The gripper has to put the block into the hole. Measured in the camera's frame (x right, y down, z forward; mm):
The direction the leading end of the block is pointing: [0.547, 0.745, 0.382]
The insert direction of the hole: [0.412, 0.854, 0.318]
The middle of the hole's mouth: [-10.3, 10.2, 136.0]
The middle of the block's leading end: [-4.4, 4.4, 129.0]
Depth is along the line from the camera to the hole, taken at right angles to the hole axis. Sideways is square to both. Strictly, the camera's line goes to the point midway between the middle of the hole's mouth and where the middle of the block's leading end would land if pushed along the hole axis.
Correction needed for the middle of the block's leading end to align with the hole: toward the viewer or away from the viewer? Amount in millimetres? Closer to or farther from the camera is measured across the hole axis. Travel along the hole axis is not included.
away, 6.3 mm

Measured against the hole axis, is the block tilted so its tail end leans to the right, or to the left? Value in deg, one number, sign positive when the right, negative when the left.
-10

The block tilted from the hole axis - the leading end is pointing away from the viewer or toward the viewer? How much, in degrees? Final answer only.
away, 3 degrees

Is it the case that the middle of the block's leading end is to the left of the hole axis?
no
